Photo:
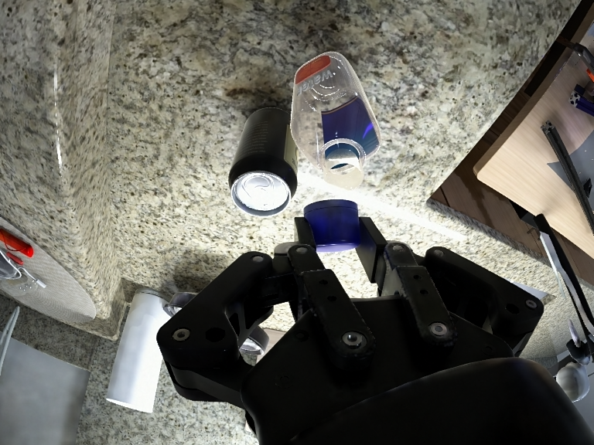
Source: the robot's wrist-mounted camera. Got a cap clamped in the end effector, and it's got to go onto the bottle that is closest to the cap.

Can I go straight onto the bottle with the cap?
Not yet. Swing the cap's tail end 28.7° to the near side, pivoting on its leading end. Move the cap 10.0 mm right. Then push it straight on.
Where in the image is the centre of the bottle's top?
(344, 177)
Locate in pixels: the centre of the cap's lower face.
(330, 207)
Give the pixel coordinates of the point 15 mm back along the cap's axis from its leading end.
(332, 233)
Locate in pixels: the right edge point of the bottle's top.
(364, 175)
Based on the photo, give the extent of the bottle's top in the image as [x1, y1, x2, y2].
[323, 160, 364, 192]
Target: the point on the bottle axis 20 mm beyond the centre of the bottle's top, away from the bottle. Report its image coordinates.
(347, 199)
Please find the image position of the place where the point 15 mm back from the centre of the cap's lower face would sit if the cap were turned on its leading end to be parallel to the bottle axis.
(332, 227)
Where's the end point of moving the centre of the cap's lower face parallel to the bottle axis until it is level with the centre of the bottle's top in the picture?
(328, 178)
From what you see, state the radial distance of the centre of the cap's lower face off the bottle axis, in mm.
10.0
